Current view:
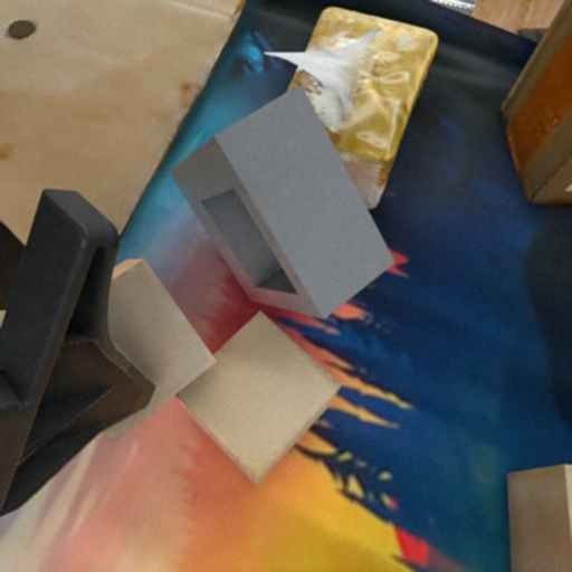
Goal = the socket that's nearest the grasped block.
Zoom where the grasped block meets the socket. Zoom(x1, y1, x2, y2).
zoom(50, 120, 340, 410)
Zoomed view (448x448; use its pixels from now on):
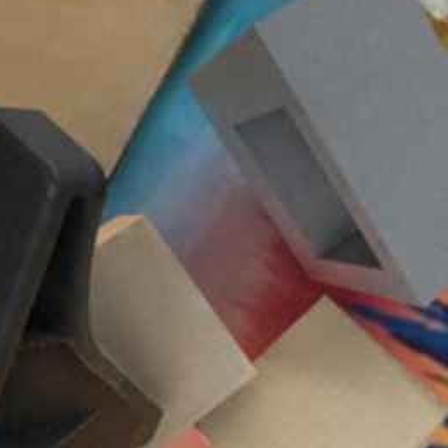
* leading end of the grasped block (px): (183, 288)
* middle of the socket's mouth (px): (303, 192)
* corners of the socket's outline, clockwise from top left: (232, 125), (284, 105), (385, 270), (317, 258)
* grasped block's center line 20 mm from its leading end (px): (131, 325)
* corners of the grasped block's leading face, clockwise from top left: (119, 214), (145, 214), (258, 373), (212, 344)
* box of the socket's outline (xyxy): [232, 105, 385, 270]
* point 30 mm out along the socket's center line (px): (231, 242)
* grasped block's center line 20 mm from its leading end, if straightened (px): (131, 324)
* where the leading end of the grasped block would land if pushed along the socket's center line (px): (305, 203)

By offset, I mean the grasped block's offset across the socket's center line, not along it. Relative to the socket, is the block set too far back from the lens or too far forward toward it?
Too far back from the lens, 5 mm.

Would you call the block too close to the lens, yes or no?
No

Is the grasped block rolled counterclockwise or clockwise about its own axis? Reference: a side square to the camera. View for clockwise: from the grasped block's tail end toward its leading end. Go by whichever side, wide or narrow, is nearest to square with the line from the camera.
clockwise
